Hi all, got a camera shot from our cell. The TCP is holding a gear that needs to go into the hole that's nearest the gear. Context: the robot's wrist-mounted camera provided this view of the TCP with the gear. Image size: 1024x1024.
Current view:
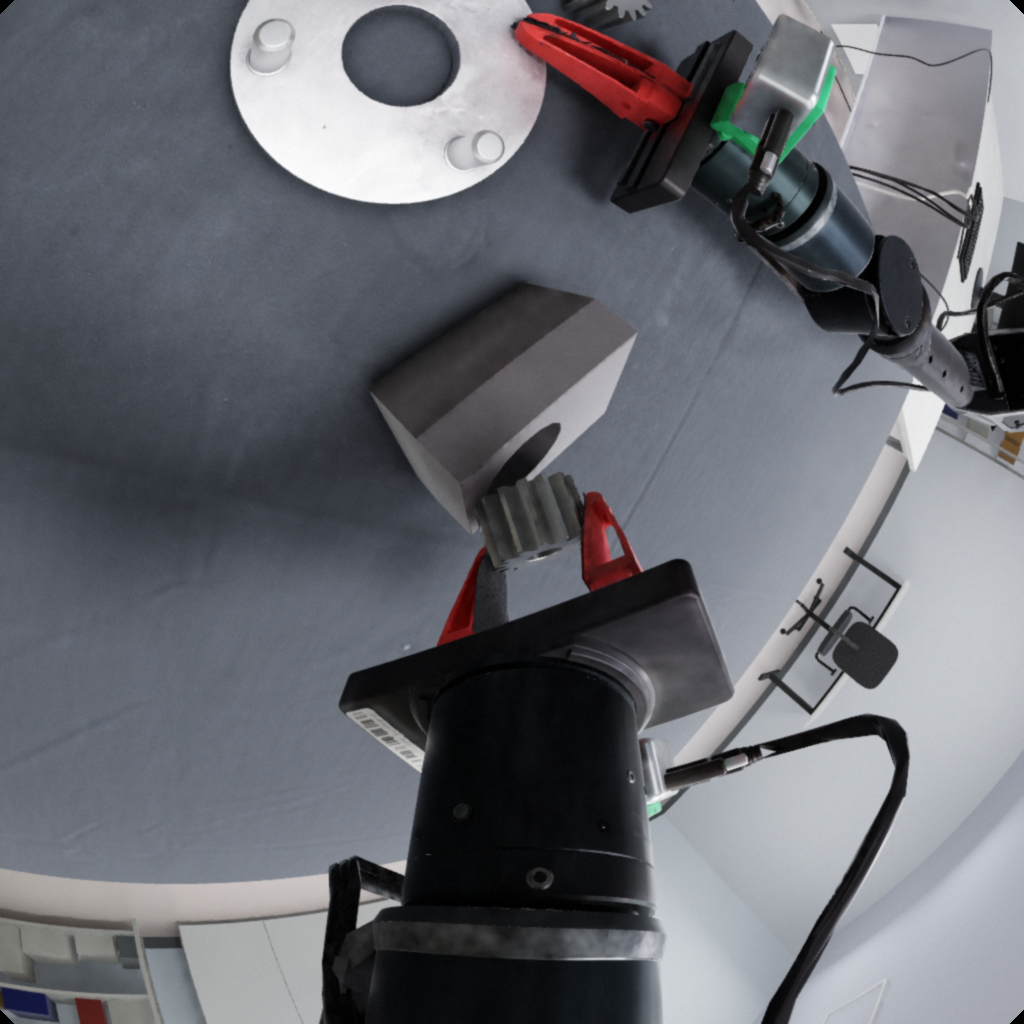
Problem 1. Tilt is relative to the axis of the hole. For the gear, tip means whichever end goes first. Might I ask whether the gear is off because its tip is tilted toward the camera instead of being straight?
No

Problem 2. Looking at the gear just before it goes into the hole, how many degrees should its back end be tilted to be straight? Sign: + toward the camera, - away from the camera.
-8°

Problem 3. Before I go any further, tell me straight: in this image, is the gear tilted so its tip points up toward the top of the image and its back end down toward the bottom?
Yes

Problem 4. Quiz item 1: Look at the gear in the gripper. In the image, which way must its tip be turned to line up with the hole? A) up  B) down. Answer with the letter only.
B

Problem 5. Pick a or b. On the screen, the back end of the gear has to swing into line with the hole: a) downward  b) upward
b

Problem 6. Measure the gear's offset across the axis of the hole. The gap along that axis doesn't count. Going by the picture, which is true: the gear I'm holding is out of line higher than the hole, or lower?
lower

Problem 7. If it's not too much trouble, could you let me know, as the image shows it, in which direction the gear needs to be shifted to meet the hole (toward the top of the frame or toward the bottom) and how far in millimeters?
Toward the top of the frame, 10.0 mm

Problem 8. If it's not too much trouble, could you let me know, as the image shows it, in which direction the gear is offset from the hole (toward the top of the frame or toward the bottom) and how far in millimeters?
Toward the bottom of the frame, 10.0 mm
